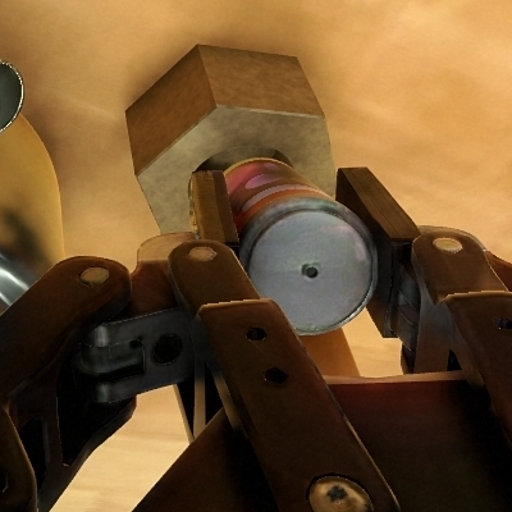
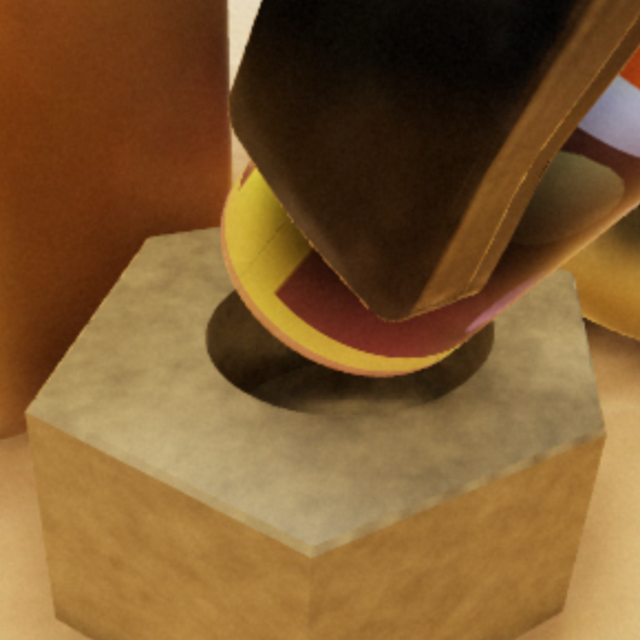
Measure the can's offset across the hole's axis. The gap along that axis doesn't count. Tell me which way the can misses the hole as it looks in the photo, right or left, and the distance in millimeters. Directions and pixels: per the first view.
Right, 2.9 millimeters
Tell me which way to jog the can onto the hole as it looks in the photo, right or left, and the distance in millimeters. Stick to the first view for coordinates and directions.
Left, 2.9 millimeters
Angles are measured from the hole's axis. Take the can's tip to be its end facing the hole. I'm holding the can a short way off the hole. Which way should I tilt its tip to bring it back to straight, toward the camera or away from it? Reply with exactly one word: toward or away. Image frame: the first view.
toward
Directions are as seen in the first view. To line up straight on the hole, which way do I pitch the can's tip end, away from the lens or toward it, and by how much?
Toward the lens, 34.2°
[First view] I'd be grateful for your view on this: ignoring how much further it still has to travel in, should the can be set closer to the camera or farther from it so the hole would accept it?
farther
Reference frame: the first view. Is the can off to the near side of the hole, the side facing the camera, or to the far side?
near
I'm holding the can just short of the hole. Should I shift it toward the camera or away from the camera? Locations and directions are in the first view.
I should shift it away from the camera.
